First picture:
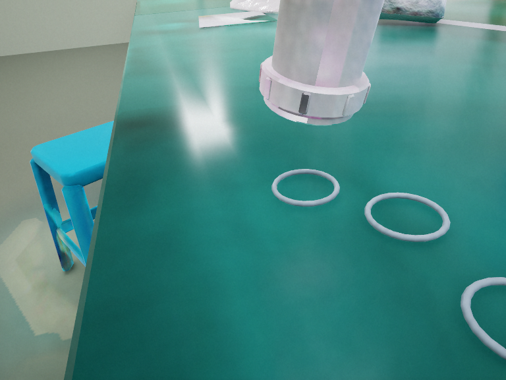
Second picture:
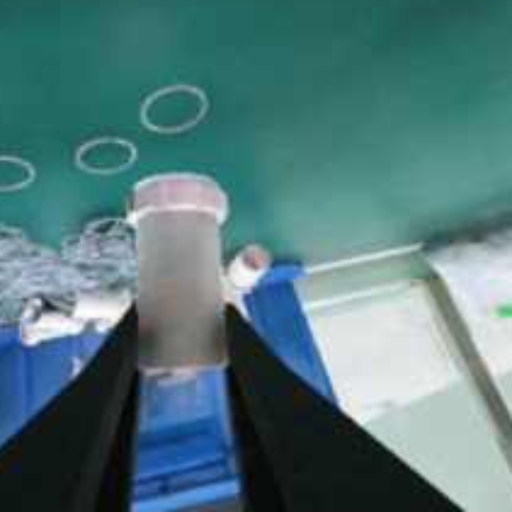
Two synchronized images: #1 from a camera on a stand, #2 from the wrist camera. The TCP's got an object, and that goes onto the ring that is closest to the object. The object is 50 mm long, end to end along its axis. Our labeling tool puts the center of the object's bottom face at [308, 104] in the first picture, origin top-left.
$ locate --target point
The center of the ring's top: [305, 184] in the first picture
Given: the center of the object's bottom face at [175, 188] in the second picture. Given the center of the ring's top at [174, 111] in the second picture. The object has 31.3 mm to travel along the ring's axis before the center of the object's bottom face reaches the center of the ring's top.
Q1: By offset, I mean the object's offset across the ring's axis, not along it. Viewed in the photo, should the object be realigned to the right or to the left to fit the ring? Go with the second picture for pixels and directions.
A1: Right
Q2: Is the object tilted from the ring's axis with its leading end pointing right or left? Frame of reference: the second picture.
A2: Right
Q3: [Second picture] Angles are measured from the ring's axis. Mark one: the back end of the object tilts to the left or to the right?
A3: left
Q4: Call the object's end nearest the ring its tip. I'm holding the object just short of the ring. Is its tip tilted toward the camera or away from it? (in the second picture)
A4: Toward the camera.
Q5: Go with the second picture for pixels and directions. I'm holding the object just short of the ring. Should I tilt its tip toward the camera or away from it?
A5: Away from the camera.
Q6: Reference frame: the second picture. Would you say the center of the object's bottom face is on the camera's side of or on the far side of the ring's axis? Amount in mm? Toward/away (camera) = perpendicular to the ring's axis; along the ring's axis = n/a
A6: 3.1 mm to the camera's side
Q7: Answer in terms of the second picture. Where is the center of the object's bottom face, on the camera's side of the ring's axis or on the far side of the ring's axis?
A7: Camera's side
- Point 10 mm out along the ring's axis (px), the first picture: [305, 159]
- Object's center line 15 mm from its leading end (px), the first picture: [319, 52]
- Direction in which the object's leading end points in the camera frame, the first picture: [-0.10, 0.77, 0.62]
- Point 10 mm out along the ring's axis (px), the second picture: [180, 134]
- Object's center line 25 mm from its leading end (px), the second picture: [179, 270]
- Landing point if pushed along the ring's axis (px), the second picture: [156, 110]
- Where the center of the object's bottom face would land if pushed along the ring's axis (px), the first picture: [306, 194]
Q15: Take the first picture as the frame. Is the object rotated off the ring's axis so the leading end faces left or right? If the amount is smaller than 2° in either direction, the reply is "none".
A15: Left
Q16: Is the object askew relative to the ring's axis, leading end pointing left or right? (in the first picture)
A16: Left
